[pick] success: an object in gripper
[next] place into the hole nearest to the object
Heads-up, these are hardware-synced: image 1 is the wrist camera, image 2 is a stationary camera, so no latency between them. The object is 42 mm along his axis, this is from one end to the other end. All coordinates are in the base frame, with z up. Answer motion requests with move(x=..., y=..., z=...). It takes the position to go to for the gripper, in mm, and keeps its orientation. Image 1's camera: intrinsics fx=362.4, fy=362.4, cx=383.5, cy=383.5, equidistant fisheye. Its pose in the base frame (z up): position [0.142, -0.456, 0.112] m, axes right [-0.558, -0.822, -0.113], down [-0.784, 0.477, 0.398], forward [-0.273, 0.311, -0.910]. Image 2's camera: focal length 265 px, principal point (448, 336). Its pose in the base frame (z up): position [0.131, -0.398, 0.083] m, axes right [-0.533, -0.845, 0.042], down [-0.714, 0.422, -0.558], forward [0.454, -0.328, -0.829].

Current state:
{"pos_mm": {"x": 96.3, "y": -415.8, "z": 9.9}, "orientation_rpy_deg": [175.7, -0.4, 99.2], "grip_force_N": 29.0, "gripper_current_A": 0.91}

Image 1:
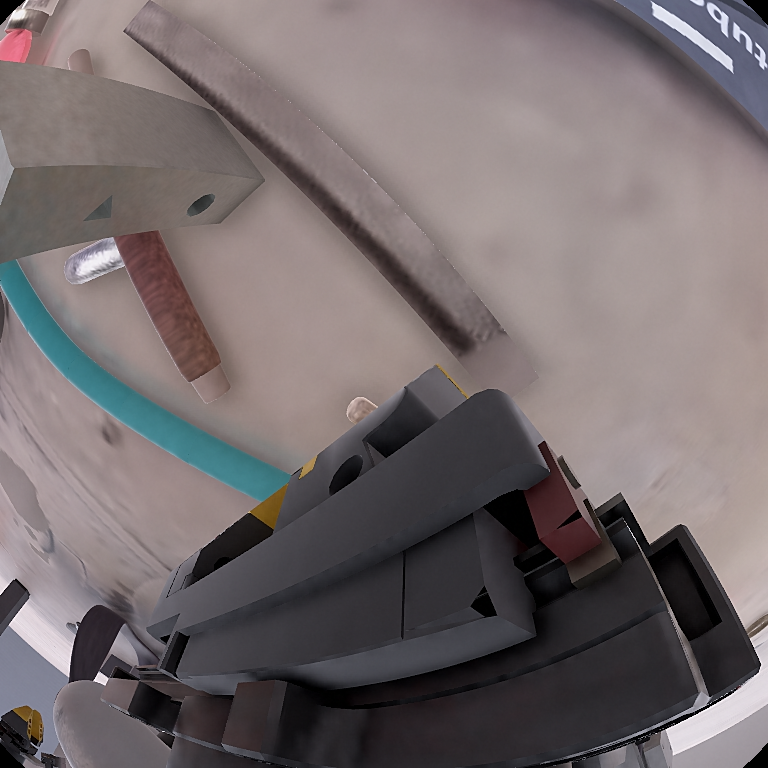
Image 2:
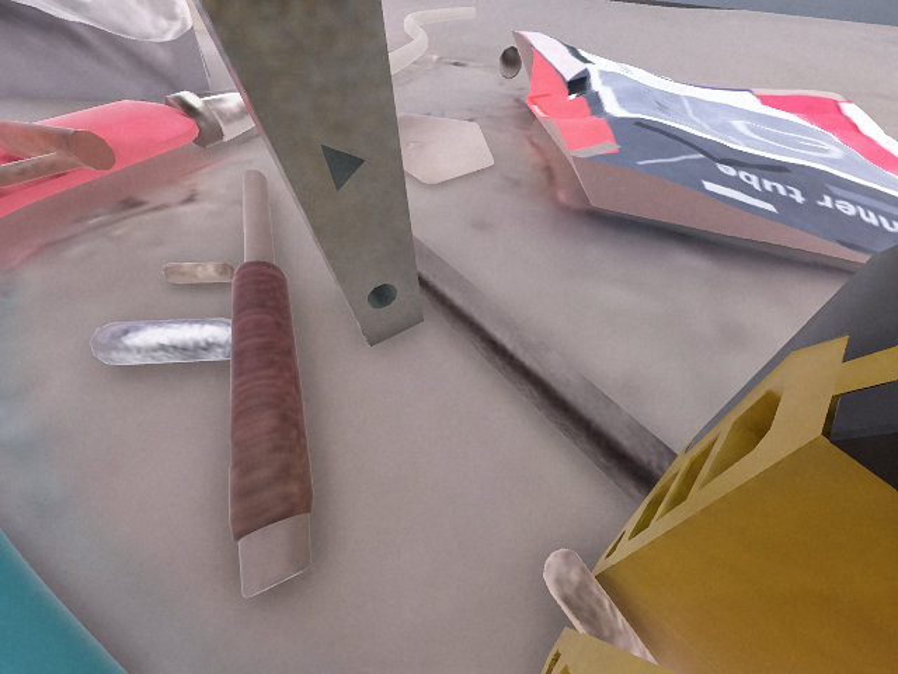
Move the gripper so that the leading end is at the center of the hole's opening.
move(x=169.3, y=-415.0, z=12.3)
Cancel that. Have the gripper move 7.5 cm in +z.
move(x=96.3, y=-415.8, z=84.9)
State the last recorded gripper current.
0.91 A
